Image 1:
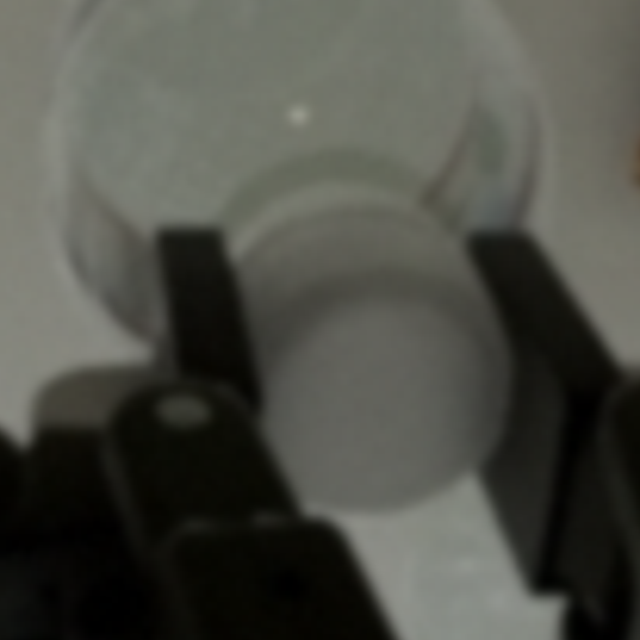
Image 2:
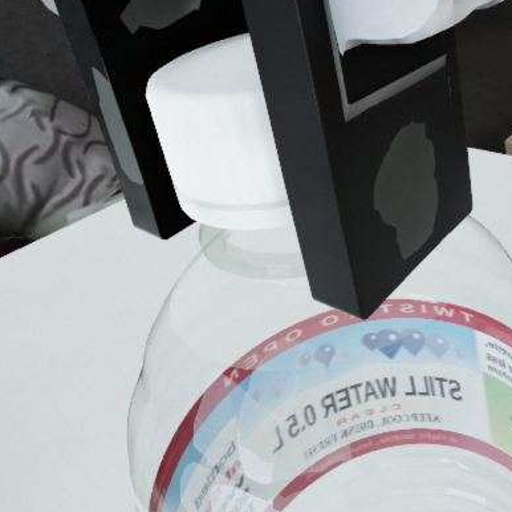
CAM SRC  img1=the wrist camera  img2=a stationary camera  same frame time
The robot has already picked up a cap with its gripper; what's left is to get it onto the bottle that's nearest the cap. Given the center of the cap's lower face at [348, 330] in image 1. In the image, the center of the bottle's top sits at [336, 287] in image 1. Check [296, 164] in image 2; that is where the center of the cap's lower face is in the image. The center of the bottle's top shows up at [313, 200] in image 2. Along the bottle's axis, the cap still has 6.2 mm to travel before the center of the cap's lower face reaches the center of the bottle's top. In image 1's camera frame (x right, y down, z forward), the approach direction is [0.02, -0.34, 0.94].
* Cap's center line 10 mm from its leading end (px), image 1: [364, 376]
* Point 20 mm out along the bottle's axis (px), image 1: [364, 373]
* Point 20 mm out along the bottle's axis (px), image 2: [280, 53]
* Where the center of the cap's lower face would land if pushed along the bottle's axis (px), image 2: [306, 208]
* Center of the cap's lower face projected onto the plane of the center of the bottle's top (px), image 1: [340, 304]
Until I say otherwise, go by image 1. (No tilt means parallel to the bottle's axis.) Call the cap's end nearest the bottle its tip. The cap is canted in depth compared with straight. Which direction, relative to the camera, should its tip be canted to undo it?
Away from the camera
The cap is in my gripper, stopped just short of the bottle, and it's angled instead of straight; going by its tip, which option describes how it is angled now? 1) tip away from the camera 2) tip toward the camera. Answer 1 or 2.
2
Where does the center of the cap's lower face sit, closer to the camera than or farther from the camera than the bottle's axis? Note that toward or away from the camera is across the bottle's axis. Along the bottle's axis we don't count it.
Farther
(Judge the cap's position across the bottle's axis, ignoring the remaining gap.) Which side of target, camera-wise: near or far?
Far.
